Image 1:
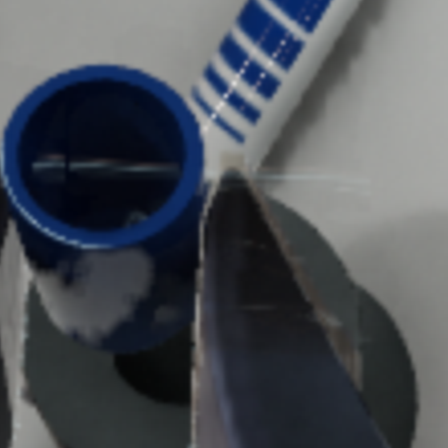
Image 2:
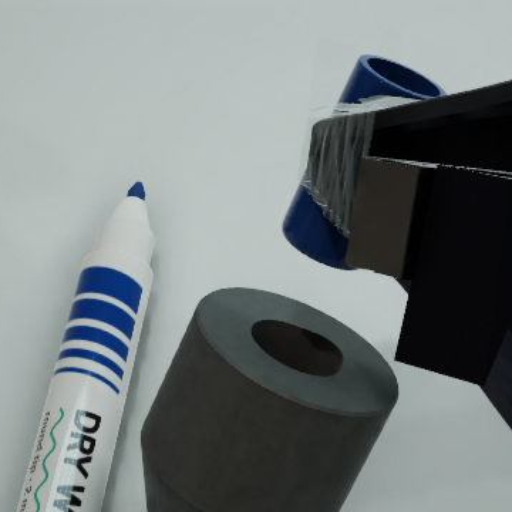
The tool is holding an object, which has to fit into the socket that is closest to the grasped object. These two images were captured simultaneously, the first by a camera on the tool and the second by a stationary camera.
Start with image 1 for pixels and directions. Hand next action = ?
Shift the object 5.7 mm to the right. Then push it straight in.
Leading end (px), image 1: x=129, y=279
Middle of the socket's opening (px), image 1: x=191, y=332
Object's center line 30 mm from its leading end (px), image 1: x=112, y=155
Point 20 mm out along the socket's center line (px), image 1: x=191, y=277
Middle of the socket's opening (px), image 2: x=299, y=347
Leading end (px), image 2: x=326, y=247
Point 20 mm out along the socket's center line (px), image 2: x=349, y=245
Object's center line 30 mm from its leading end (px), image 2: x=405, y=80
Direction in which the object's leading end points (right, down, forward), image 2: [-0.40, 0.84, 0.36]
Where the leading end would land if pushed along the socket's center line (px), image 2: x=276, y=349
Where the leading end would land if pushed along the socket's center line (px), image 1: x=137, y=334
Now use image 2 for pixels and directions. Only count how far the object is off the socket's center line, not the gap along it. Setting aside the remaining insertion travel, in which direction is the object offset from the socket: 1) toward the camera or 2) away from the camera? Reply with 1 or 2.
1
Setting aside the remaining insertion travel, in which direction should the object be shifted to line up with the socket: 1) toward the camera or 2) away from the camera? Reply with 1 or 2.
2
